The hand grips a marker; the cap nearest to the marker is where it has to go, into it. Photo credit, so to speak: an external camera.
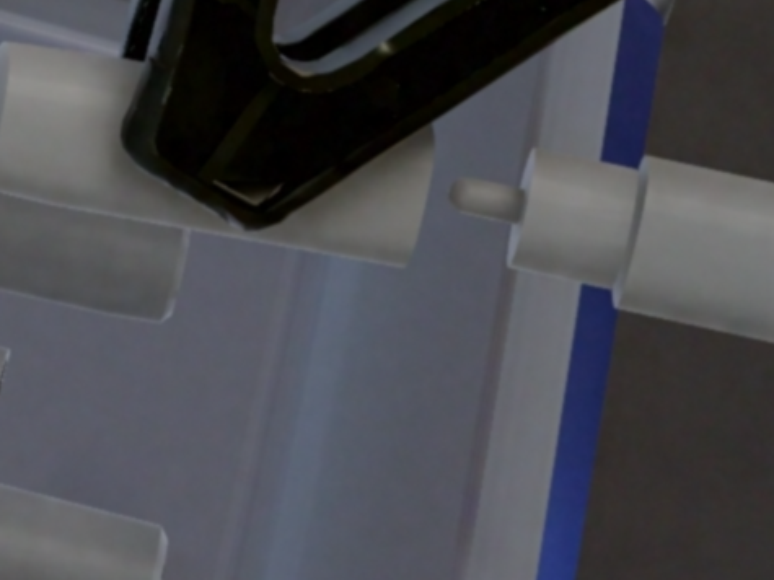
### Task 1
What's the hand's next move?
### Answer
Tilt the marker's rear end 2° up in the image and 6° away from the camera, pivoting on its leading end. Then guide it straight in.
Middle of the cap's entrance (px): (414, 190)
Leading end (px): (448, 191)
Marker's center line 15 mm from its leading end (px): (622, 229)
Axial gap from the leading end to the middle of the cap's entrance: 2.9 mm
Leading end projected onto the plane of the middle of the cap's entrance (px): (415, 185)
